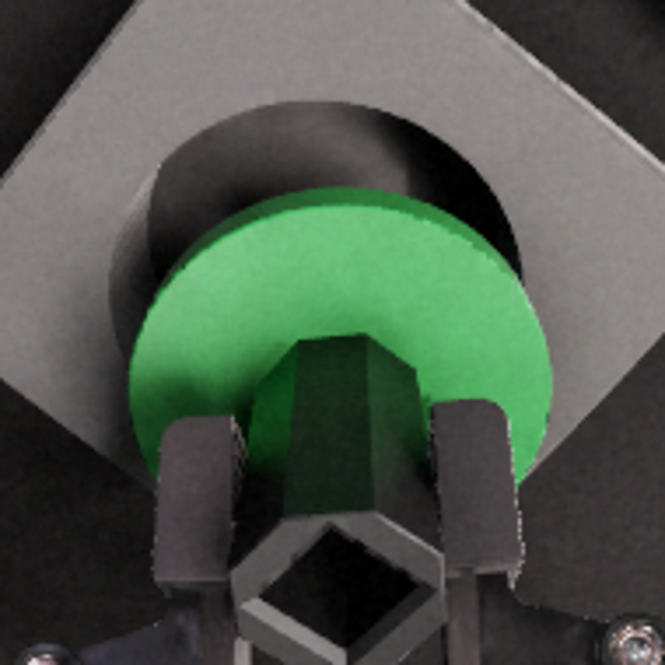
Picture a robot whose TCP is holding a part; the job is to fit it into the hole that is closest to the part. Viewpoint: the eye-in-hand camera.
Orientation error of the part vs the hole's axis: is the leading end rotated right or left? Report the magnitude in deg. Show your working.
Leading end at (339, 378)
30 mm back along its center line: (339, 499)
If it were straight, that would be at (334, 496)
The difference has a component of 4.9 px right
At about 9.29 px/mm, that's 4.9 / 9.29 = 0.5 mm
Its tail end leans asin(0.5 / 30) = 1° that way, so its leading end points left
Final answer: 1 degree left

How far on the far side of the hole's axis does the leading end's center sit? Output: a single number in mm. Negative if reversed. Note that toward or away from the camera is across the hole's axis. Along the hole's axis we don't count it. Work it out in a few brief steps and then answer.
Leading end at (339, 378), hole at (315, 304)
Gap along the axis ≈ 4.3 mm
Pushed straight in, it lands at (340, 365)
Its miss has a component of 59.3 px away from the camera
Scale that way ≈ 6.67 px/mm
Offset = 59.3 / 6.67 = 8.9 mm
Final answer: +8.9
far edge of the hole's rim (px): (303, 481)
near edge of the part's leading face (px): (353, 186)
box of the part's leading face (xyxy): [138, 187, 539, 541]
